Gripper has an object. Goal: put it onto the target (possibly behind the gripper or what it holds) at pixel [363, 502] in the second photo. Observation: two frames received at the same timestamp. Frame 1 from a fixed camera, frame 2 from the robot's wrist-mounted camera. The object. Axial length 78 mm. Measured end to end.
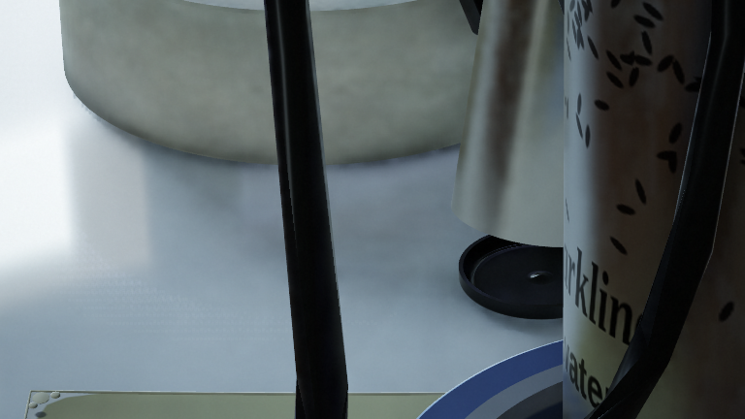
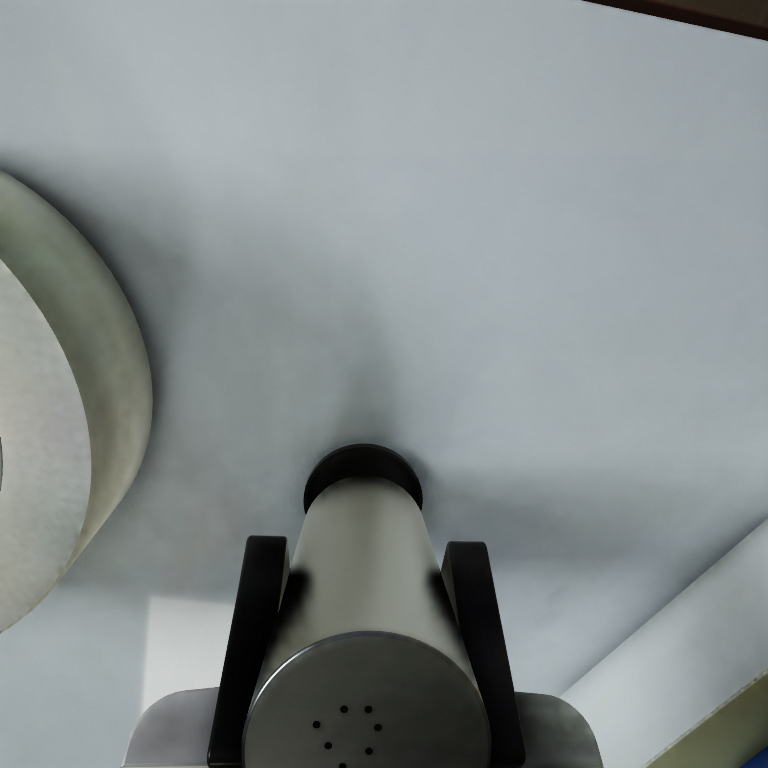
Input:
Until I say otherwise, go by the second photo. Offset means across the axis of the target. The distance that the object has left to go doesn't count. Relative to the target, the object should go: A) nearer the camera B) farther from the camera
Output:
A

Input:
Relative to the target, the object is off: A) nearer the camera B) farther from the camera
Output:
B

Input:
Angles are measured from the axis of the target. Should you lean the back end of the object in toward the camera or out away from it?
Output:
away

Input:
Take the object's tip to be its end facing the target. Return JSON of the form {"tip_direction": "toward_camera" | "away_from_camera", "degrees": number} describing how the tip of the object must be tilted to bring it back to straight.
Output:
{"tip_direction": "toward_camera", "degrees": 12}

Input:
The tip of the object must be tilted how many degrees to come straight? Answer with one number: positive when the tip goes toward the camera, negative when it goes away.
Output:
+12°
